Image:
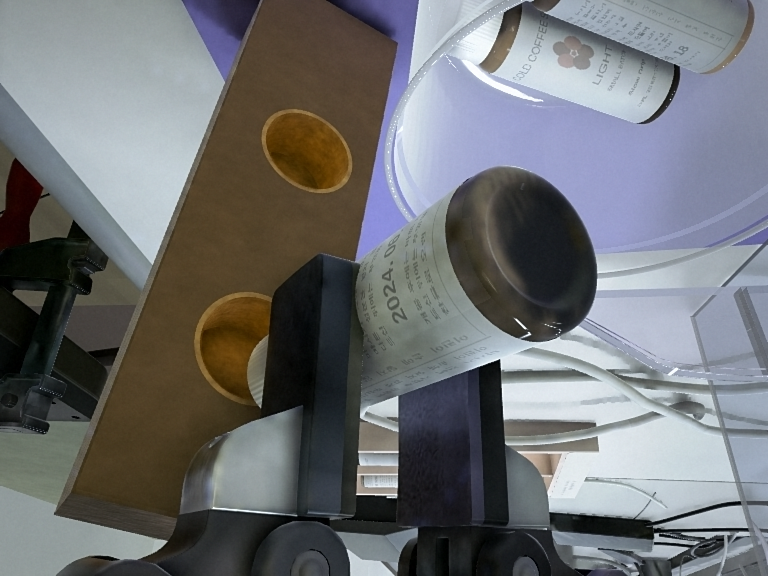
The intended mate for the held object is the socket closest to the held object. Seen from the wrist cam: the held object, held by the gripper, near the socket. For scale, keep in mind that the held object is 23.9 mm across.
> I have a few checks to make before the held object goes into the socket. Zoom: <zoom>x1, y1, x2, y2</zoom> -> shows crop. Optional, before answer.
<zoom>120, 80, 550, 510</zoom>
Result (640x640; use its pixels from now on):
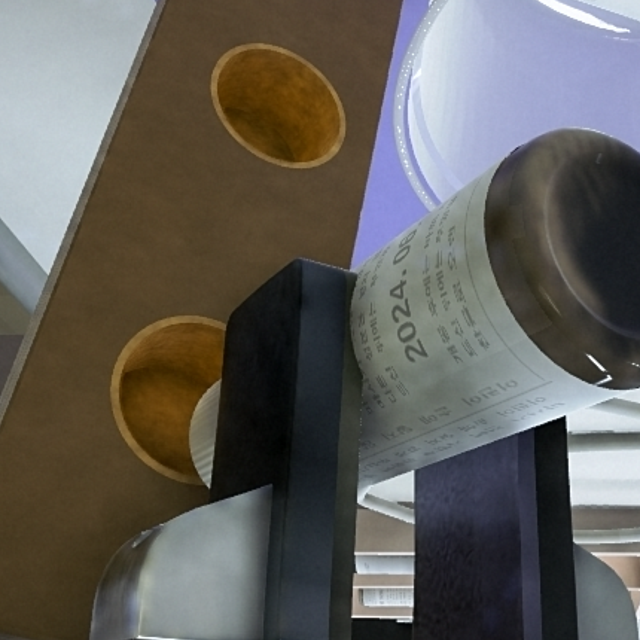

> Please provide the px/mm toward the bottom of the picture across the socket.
6.1

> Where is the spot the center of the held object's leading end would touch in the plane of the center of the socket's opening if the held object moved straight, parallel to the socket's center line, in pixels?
(243, 449)

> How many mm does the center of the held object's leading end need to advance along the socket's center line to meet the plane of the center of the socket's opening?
4.2 mm

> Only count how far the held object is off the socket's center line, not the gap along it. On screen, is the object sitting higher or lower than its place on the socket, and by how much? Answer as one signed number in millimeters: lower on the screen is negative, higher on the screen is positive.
-7.1 mm

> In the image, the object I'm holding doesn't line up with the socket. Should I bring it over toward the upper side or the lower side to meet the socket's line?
upper

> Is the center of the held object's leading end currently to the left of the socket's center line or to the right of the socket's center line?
Right

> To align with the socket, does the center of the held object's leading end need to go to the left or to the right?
Left

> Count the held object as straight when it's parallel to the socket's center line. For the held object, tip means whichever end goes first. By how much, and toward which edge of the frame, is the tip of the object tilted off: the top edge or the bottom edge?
4° toward the top edge

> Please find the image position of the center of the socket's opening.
(200, 397)

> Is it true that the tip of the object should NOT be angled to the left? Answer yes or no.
yes

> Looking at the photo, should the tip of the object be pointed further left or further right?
It should be pointed further right.

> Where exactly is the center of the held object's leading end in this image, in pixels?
(254, 441)

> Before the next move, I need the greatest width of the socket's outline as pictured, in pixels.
163

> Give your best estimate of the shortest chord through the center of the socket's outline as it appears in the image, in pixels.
147
